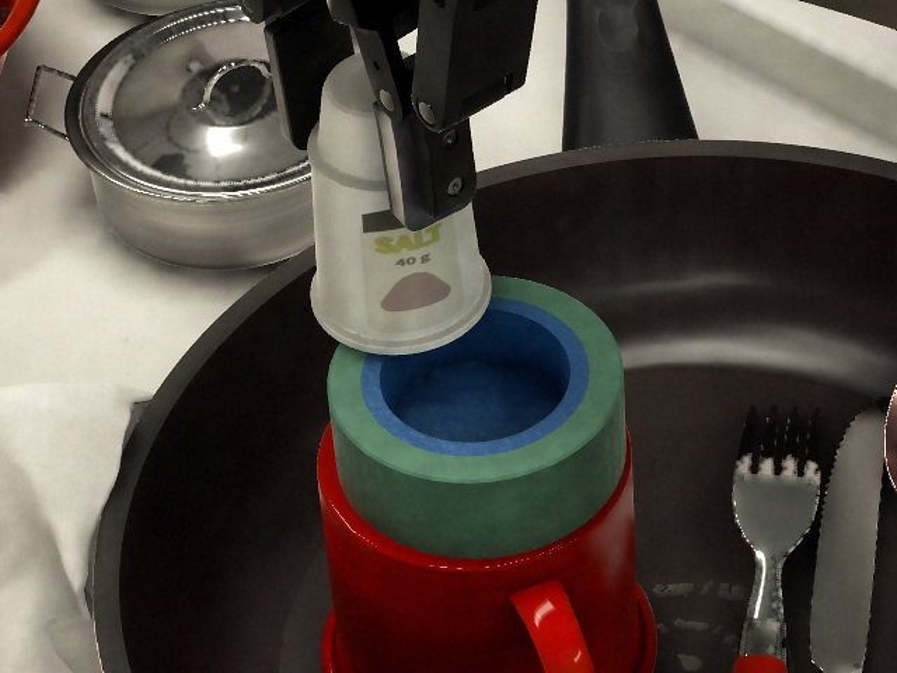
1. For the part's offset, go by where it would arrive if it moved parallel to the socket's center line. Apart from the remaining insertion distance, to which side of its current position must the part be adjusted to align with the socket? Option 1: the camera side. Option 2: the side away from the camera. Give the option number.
1
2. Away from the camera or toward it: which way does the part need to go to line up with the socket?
toward
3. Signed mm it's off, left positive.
17 mm
